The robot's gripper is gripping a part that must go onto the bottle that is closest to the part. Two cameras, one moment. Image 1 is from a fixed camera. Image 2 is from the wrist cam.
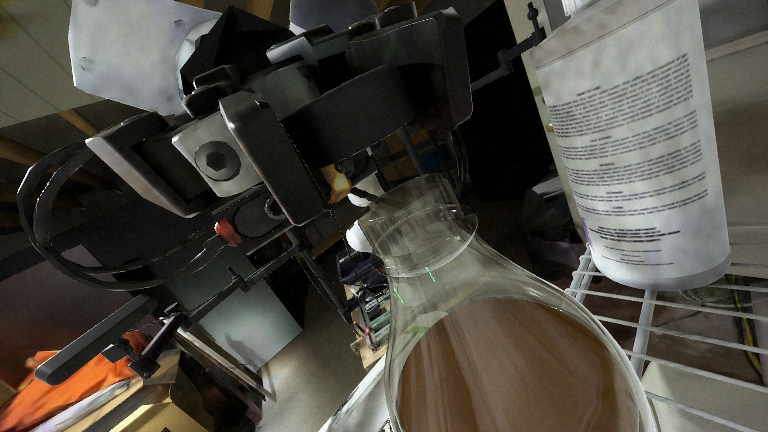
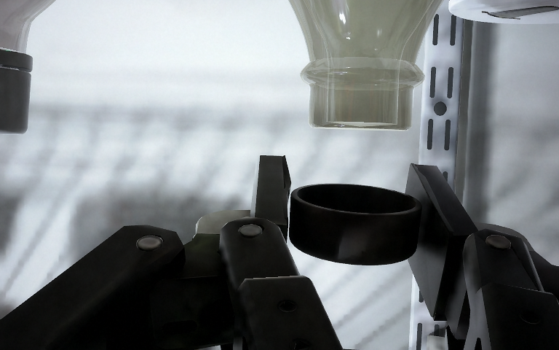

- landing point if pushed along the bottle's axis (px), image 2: (359, 128)
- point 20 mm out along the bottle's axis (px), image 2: (355, 213)
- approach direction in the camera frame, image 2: [0.04, -1.00, -0.06]
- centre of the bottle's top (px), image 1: (398, 195)
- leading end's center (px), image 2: (355, 197)

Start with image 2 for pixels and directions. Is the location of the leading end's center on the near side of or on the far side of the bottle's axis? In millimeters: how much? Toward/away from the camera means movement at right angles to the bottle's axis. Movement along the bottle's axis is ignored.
5 mm to the near side

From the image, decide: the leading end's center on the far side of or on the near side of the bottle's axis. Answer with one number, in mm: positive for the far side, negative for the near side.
-5

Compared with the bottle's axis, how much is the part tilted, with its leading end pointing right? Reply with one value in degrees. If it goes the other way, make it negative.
2

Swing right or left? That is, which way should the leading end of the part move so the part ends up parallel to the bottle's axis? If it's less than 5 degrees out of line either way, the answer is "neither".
neither
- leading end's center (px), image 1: (358, 140)

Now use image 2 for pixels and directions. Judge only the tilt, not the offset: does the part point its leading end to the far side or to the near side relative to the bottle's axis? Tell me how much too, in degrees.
8 degrees to the near side

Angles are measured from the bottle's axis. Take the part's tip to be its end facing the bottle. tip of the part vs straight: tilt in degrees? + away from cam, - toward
-8°
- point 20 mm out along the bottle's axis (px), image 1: (358, 117)
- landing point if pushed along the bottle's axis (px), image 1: (388, 196)
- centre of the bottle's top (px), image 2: (359, 129)
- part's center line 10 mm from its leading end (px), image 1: (338, 100)
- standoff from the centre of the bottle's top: 16 mm
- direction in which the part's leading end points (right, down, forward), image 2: [0.06, -0.98, -0.20]
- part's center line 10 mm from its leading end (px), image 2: (352, 239)
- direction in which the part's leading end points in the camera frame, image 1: [0.42, 0.81, 0.42]

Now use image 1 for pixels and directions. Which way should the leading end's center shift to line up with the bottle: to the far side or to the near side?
near side
